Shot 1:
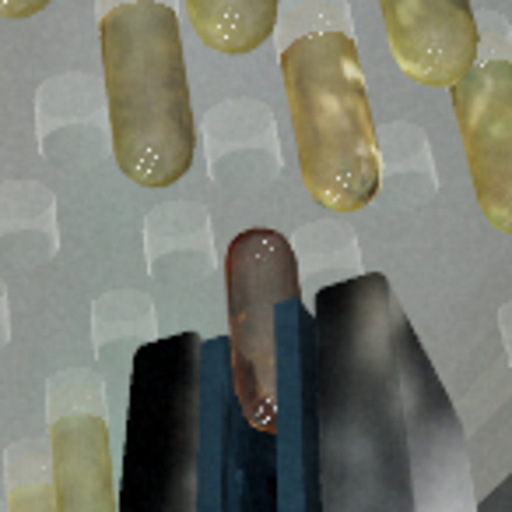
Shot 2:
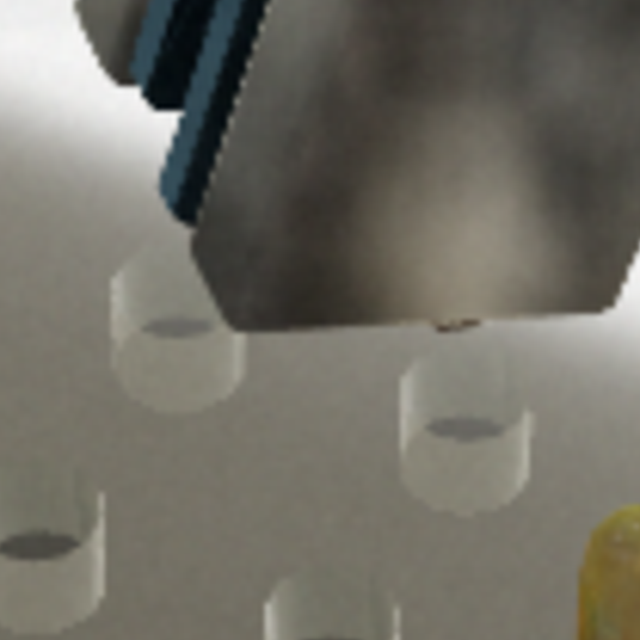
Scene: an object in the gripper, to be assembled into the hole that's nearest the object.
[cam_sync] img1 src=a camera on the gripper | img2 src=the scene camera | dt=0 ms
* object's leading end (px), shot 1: [257, 235]
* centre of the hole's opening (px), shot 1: [245, 170]
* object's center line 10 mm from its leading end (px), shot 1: [267, 328]
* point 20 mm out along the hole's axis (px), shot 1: [279, 373]
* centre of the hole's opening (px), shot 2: [466, 391]
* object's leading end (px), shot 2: [437, 313]
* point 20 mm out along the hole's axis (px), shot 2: [476, 101]
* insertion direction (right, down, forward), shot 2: [-0.04, 0.61, 0.79]
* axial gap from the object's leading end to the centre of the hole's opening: 5.8 mm
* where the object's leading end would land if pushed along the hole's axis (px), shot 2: [435, 393]
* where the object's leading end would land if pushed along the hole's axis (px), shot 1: [248, 180]
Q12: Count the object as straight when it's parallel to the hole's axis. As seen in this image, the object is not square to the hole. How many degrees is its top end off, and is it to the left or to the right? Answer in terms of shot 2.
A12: 7.8 degrees, to the right
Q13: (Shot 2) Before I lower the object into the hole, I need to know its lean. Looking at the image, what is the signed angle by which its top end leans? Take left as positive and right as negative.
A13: -7.8°
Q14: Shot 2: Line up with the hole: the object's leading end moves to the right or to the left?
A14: right
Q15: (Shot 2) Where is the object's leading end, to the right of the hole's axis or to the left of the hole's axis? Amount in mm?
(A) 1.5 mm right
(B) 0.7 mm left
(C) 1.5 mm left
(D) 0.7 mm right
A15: C
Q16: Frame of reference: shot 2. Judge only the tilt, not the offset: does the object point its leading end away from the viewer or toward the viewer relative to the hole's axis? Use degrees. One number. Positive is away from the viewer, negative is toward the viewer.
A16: -3.5
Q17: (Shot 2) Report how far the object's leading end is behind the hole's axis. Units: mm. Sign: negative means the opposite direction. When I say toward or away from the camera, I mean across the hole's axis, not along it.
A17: -0.2
